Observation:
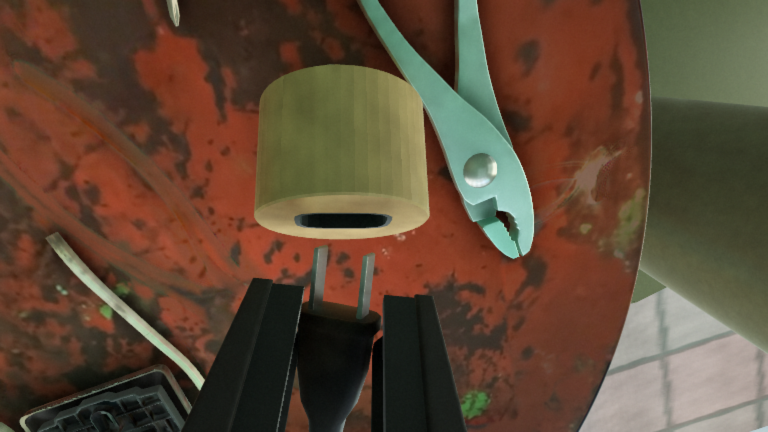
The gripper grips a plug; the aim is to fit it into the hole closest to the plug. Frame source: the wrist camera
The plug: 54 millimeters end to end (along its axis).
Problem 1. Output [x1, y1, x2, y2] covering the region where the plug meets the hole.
[130, 22, 540, 432]
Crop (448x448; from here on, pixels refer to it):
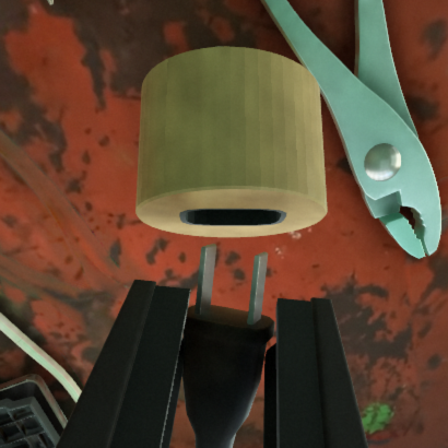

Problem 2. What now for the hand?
Tilt the plug's rear end 6° to the right and 20° toward the viewer, pivoting on its leading end. Move the plug 8 mm away from the viewer. Then slide it straight in.

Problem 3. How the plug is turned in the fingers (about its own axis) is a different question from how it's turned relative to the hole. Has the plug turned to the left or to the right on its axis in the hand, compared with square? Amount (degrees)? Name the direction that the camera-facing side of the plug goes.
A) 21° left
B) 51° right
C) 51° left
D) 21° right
A

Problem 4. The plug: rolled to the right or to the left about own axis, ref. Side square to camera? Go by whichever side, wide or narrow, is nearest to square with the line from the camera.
left
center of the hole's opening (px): (233, 217)
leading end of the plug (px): (235, 249)
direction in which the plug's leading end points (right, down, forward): [0.11, -0.99, -0.07]
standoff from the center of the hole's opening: 10 mm
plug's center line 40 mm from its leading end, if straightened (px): (236, 434)
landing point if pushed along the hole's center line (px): (234, 209)
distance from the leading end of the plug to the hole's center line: 8 mm
